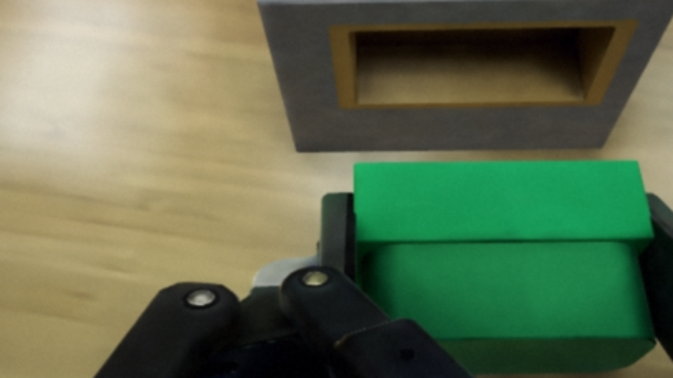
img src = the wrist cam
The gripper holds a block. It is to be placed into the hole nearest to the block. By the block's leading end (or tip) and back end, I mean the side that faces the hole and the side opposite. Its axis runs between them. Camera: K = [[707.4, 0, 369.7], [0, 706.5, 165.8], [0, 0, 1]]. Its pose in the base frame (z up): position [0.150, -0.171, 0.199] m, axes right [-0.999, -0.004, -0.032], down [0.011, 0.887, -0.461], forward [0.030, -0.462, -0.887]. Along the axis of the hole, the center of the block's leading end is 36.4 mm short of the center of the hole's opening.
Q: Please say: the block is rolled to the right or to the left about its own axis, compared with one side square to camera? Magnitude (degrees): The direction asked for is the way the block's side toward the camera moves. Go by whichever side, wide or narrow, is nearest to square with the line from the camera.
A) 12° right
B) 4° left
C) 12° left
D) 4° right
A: A
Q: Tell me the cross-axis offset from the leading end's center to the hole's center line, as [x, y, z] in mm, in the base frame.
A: [0.3, 0.0, 0.0]
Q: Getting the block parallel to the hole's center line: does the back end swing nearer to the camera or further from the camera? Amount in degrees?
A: 2° further
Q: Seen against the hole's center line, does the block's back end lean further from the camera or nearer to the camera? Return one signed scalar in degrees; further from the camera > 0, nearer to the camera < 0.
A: -2
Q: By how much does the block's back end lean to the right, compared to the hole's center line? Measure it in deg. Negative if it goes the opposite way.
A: +2
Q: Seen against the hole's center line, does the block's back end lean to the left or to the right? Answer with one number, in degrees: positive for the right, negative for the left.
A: +2
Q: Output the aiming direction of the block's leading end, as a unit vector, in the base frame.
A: [0.02, -1.00, -0.05]
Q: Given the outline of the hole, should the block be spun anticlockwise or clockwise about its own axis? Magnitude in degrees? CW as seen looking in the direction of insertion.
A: 3° anticlockwise
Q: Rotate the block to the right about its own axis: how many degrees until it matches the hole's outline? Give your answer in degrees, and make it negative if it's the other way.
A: -3
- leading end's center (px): [486, 194]
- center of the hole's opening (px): [475, 68]
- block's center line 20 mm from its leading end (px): [494, 272]
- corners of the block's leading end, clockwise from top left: [353, 162], [639, 159], [598, 221], [354, 223]
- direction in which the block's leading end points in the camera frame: [-0.02, -0.86, 0.50]
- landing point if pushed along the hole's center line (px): [476, 68]
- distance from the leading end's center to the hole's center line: 0.3 mm
